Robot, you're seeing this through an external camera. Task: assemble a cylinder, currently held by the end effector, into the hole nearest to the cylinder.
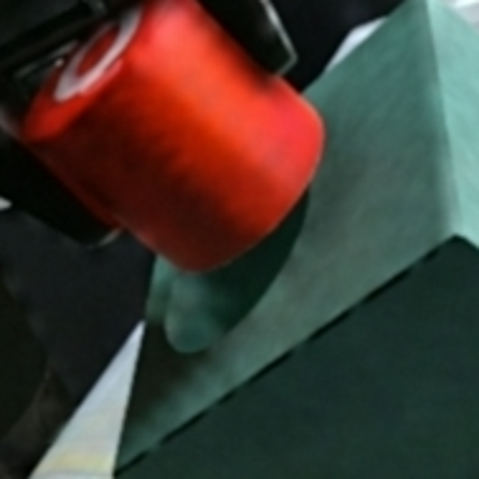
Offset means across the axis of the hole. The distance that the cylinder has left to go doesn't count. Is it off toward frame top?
Yes

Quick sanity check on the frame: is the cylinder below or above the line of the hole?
Above

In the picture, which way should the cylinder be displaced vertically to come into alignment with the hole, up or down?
Down

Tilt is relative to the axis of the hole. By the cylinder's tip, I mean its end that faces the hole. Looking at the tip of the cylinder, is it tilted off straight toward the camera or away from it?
Away

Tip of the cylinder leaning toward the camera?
No

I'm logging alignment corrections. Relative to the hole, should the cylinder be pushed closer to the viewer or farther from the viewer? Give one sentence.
It should be pushed farther from the viewer.

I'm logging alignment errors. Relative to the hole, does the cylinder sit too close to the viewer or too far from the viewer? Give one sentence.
It sits too close to the viewer.

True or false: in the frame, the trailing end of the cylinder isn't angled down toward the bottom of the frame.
True

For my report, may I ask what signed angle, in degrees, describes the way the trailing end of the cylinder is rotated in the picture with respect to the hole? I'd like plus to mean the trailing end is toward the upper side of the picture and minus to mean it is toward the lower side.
+7°

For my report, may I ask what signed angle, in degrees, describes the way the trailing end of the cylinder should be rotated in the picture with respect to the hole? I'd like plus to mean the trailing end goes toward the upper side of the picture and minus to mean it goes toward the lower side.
-7°
